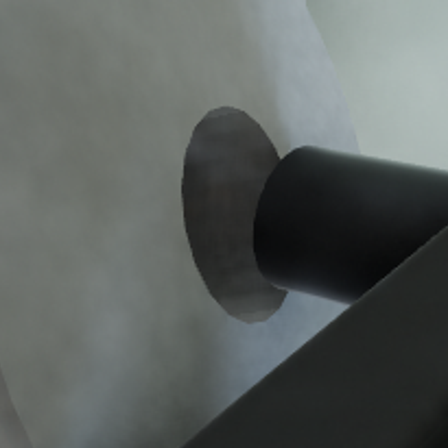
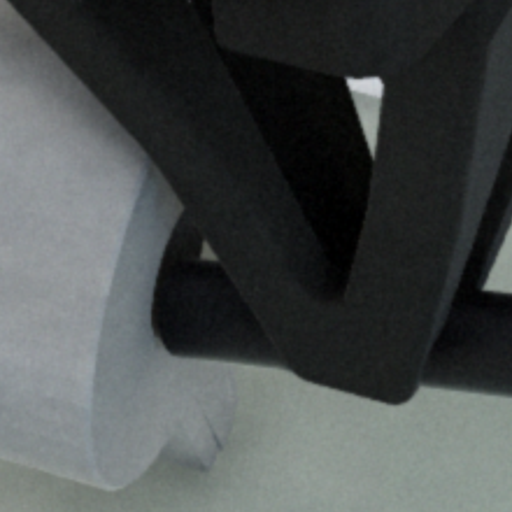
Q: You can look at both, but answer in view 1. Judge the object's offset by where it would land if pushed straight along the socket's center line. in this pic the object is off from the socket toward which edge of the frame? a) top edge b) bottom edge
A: b
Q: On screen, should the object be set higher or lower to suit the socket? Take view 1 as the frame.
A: higher
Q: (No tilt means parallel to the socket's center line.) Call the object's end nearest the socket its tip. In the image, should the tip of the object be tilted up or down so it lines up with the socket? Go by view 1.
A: down
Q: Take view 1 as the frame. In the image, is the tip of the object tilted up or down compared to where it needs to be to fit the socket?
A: up
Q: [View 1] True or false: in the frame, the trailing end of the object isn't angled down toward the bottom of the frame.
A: False
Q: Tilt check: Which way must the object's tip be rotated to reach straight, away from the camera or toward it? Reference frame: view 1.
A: The tip must be rotated 10° toward the camera.
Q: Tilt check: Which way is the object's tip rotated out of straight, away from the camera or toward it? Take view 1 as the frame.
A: The tip is rotated 10° away from the camera.
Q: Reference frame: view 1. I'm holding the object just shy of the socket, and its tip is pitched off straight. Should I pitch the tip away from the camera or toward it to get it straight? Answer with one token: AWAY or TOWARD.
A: TOWARD
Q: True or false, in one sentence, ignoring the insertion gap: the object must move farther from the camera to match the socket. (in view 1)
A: False, it must not move farther from the camera.
